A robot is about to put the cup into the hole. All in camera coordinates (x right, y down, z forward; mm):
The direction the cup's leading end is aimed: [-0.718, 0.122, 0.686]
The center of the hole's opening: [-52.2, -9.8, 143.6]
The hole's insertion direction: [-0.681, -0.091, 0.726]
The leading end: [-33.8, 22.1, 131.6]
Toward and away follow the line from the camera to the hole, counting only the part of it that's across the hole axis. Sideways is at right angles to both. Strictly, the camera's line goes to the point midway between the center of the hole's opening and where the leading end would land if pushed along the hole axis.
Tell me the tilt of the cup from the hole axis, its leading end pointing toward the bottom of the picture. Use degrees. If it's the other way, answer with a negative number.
13
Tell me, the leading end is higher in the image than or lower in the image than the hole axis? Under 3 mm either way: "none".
lower
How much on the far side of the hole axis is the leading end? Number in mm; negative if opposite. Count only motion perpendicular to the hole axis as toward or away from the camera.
13.2
